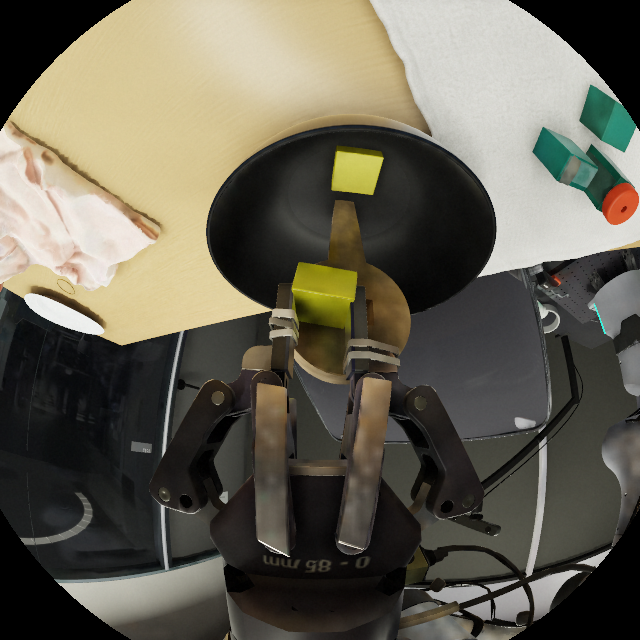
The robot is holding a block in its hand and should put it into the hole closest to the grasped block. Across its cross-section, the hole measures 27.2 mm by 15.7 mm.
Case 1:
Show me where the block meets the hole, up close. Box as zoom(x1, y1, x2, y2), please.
zoom(220, 190, 410, 380)
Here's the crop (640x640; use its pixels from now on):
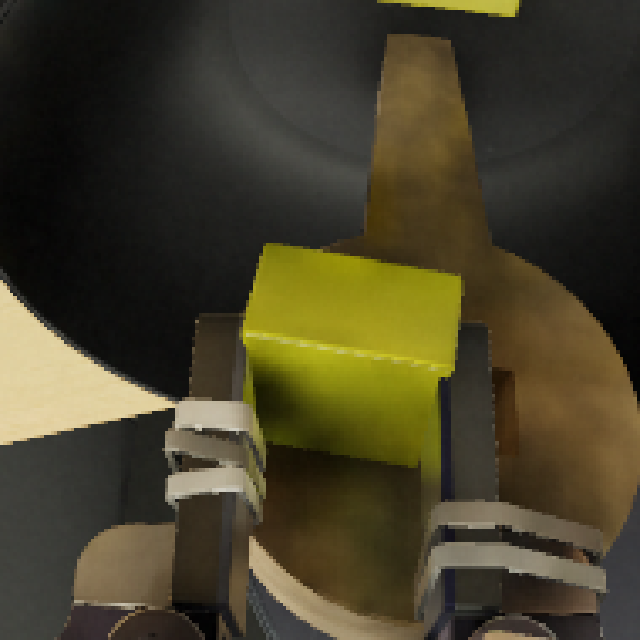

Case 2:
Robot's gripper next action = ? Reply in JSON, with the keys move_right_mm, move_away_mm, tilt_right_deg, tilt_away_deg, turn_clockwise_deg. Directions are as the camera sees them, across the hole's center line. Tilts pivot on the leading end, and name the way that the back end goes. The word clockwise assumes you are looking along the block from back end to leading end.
{"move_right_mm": 14.3, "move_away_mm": 6.5, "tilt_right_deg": 1, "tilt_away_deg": -2, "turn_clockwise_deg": -8}

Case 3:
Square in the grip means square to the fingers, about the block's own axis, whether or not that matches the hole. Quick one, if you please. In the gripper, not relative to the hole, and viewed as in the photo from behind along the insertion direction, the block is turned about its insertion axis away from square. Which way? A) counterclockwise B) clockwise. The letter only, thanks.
B

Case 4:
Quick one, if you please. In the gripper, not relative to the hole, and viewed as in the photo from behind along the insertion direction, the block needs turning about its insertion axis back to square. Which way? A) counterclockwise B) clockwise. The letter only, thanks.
A
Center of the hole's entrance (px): [435, 407]
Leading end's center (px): [339, 411]
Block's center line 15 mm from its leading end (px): [346, 361]
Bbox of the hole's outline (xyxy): [349, 359, 520, 456]
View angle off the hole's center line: 28 deg
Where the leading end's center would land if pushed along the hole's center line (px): [338, 417]
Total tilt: 2 deg
